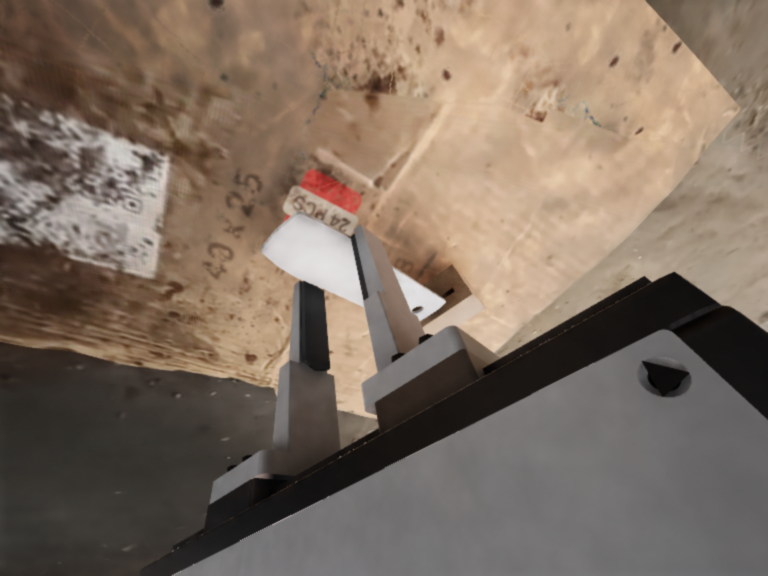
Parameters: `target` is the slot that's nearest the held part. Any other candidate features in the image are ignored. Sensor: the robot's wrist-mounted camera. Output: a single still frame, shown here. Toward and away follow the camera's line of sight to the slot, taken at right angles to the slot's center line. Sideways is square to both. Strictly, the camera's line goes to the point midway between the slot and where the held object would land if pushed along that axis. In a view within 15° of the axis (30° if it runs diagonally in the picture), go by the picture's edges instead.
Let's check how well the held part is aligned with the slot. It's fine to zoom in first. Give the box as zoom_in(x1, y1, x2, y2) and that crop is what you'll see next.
zoom_in(290, 210, 500, 420)
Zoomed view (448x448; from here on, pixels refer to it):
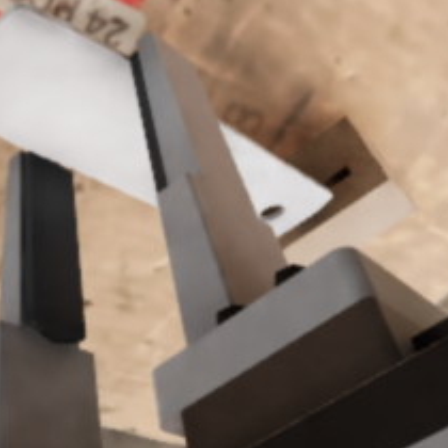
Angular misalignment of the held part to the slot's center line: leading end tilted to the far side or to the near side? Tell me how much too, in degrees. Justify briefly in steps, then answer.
Leading end at (293, 224)
50 mm back along its center line: (202, 174)
If it were straight, that would be at (219, 185)
The difference has a component of 20.8 px to the far side
At about 3.26 px/mm, that's 20.8 / 3.26 = 6.4 mm
Its tail end leans asin(6.4 / 50) = 7° that way, so its leading end points to the near side
Final answer: Near side, 7 degrees
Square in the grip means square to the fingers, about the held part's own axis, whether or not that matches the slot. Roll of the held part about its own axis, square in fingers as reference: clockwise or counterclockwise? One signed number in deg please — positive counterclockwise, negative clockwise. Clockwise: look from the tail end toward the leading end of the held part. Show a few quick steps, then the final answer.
Across its leading end, its midline runs from (265, 242) to (322, 206)
Square in the fingers, that would run from (265, 243) to (322, 205)
So it's rolled about 2° clockwise
Final answer: -2
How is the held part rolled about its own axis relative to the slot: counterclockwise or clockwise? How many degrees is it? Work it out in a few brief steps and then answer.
Across its leading end, its midline runs from (265, 242) to (322, 206)
Matched to the slot, that would run from (266, 244) to (321, 204)
So it's rolled about 3° clockwise
Final answer: Clockwise, 3 degrees
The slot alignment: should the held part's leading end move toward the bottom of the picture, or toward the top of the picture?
Up
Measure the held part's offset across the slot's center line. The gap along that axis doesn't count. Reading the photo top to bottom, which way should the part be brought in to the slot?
Toward the top
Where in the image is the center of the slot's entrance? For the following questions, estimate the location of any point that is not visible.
(304, 199)
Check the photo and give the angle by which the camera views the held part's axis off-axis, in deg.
32 degrees
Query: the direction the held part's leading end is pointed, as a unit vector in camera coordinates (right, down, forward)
[0.58, 0.33, 0.75]
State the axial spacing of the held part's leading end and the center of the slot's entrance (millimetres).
3.2 mm
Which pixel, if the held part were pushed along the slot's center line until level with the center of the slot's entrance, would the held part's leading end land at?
(297, 226)
